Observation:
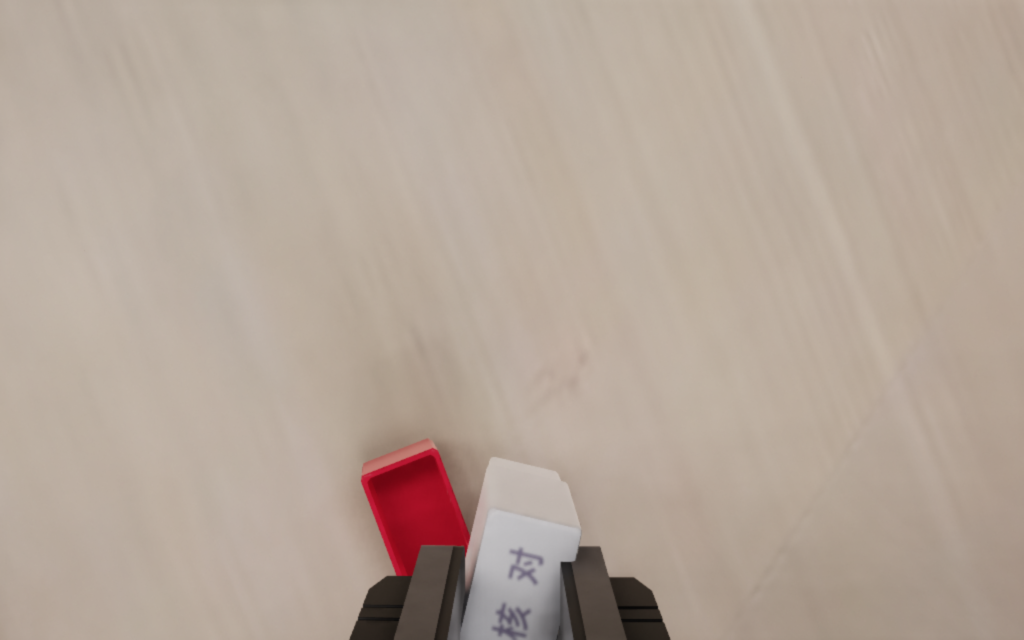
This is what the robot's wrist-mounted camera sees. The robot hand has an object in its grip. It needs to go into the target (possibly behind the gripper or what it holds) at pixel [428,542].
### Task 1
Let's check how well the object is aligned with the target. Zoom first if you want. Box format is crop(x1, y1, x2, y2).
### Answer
crop(270, 220, 690, 640)
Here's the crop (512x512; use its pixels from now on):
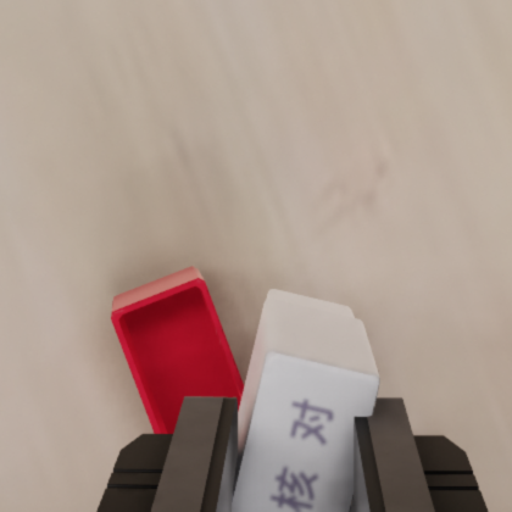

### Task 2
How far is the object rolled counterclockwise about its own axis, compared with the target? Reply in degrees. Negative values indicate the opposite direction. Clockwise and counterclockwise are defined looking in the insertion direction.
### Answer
-34

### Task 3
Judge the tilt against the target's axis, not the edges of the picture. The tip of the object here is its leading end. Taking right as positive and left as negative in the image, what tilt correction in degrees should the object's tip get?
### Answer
-7°

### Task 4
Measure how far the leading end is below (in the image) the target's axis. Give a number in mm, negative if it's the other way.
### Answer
-0.2

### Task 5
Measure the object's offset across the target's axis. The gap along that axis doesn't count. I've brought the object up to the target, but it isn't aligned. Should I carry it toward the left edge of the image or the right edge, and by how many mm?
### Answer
The left edge, 16.3 mm

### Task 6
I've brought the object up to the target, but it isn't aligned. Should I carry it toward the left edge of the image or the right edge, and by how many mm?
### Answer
The left edge, 16.3 mm

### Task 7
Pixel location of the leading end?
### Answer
[287, 393]

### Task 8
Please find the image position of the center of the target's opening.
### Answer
[193, 392]

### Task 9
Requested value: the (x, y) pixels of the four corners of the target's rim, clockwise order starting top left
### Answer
[115, 316], [199, 283], [269, 468], [186, 503]

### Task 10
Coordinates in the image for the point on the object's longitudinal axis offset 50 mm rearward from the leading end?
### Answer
[291, 471]

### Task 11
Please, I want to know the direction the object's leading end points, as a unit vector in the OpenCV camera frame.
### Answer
[-0.01, 0.03, 1.00]

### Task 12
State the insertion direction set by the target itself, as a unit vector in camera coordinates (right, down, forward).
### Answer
[-0.14, 0.02, 0.99]

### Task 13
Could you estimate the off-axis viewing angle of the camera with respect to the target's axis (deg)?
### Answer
12 degrees

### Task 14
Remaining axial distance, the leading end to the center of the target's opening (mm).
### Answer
Hard to tell when looking along the axis: about 0 to 21 mm. A look from the side would help.

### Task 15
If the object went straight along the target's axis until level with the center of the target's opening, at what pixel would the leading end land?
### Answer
[284, 389]
